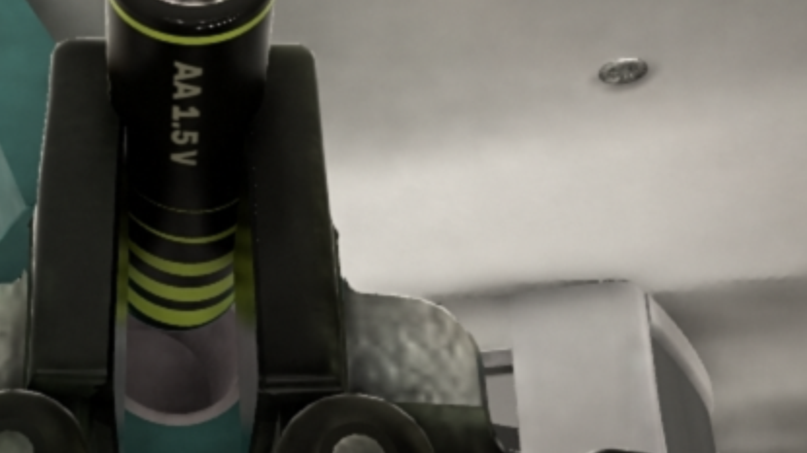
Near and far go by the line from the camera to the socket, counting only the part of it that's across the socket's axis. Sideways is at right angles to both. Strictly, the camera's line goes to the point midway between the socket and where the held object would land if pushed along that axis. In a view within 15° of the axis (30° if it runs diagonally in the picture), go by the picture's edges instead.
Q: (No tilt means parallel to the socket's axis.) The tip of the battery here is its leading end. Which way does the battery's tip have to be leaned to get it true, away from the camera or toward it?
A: Away

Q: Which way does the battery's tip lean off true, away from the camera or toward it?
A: Toward

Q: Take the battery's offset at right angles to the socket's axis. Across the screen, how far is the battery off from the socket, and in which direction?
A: 3 mm to the left

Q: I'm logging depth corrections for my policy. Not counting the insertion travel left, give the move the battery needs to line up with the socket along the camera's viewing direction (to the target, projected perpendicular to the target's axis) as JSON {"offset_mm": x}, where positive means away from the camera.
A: {"offset_mm": 1}

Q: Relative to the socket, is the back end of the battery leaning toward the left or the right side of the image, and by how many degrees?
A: Toward the left side, 13 degrees
